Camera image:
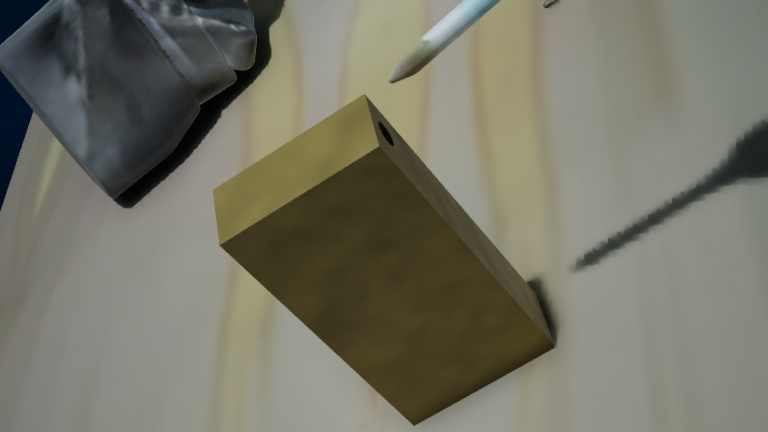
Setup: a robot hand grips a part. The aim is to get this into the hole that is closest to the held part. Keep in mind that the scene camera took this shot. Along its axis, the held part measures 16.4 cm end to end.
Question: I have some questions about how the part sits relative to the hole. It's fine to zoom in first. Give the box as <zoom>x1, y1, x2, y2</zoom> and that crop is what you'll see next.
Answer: <zoom>310, 0, 510, 200</zoom>
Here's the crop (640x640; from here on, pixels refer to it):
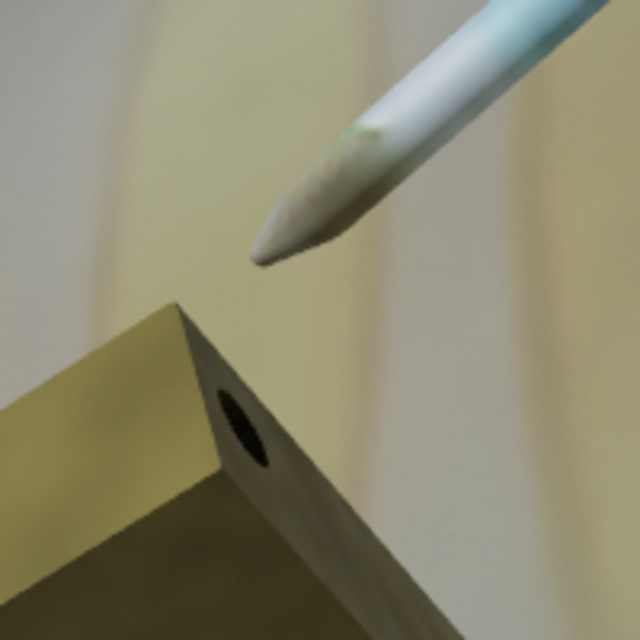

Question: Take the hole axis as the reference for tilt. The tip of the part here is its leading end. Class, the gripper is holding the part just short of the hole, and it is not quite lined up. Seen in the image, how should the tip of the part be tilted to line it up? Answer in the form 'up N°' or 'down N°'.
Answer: up 10°

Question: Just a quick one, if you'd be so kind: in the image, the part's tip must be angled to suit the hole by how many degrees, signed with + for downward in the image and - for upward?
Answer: -10°

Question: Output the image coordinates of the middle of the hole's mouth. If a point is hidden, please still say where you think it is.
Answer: (243, 428)

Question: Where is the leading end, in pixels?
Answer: (254, 261)

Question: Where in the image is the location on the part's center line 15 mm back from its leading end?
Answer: (406, 123)

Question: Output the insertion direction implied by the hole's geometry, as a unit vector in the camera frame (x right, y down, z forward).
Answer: [-0.83, 0.50, 0.25]

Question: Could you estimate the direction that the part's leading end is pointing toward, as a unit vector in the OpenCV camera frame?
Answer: [-0.72, 0.63, 0.30]

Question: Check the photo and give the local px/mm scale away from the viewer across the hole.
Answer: 2.9

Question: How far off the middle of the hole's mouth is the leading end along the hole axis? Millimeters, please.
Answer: 7.8 mm

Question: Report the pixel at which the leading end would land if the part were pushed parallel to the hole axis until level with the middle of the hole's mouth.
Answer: (165, 317)

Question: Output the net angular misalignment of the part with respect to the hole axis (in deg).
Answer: 10 degrees
